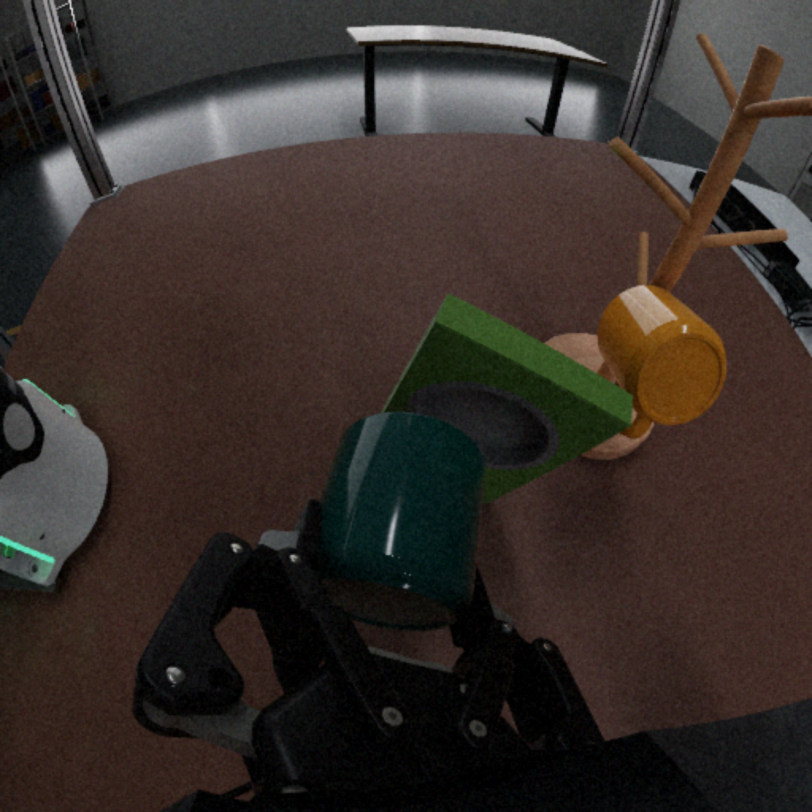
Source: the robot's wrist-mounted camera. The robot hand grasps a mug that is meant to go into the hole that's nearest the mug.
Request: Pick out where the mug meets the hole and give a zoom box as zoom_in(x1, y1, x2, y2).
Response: zoom_in(210, 120, 710, 620)
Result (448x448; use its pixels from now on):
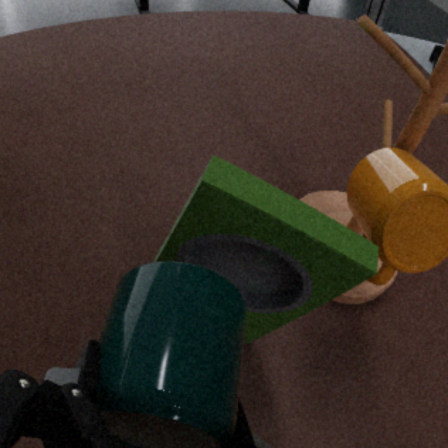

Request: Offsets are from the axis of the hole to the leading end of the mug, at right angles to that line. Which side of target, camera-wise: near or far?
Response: Near.

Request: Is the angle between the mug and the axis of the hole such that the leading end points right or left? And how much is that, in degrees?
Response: left, 8°

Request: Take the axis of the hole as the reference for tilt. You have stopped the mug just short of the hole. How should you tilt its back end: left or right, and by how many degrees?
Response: Left, 8°

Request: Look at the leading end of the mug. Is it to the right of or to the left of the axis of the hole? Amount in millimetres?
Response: left, 29.3 mm

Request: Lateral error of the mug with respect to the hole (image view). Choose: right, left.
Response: Left

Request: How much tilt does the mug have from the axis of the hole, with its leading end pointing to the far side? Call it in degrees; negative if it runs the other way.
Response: 14

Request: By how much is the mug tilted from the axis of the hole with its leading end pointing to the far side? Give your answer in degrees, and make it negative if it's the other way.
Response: 14
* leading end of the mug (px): (180, 307)
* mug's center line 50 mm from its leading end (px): (162, 391)
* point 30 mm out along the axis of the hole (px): (230, 322)
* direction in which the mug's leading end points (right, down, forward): [0.17, -0.69, 0.70]
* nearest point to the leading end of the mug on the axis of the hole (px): (226, 333)
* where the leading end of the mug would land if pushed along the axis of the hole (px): (200, 252)
